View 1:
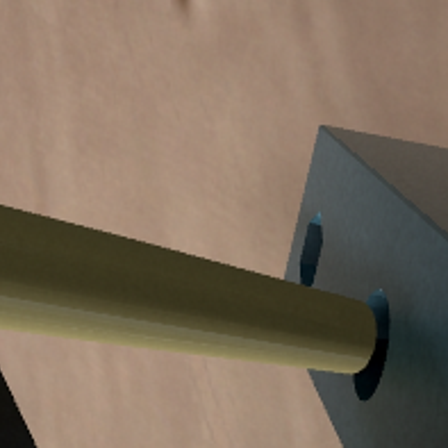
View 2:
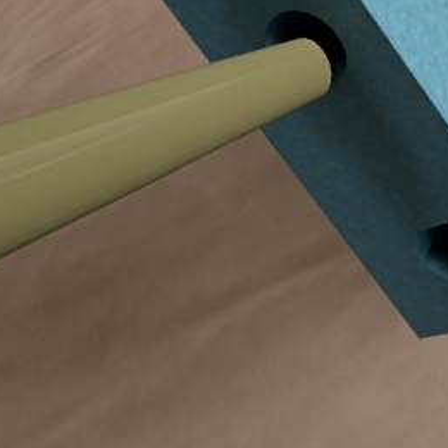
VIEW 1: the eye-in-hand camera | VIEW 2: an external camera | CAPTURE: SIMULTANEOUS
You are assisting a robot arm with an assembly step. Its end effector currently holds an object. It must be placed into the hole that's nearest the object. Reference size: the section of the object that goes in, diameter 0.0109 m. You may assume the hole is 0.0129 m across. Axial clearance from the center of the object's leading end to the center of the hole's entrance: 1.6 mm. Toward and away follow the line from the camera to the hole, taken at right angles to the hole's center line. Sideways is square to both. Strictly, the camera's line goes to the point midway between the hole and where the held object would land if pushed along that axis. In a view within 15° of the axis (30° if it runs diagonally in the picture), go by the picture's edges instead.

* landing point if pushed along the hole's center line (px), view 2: (313,62)
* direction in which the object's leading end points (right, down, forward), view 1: [0.92, 0.22, 0.31]
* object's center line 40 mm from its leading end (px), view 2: (44,171)
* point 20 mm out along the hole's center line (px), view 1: (199,311)
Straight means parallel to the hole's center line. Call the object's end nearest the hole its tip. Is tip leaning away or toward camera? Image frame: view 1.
away
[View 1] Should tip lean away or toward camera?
toward
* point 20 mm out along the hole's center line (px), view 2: (227,135)
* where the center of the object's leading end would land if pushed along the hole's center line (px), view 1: (366,339)
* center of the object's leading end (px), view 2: (308,68)
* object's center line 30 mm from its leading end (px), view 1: (122,291)
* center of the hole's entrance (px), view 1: (370,344)
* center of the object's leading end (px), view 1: (353,336)
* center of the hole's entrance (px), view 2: (305,51)
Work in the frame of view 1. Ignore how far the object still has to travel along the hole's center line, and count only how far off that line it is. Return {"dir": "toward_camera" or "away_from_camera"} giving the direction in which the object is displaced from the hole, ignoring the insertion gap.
{"dir": "away_from_camera"}
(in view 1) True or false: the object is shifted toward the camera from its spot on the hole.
False
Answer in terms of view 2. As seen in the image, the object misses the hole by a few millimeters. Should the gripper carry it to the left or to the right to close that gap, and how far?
To the left, 1.9 mm
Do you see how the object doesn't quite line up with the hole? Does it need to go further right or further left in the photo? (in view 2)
It needs to go further left.
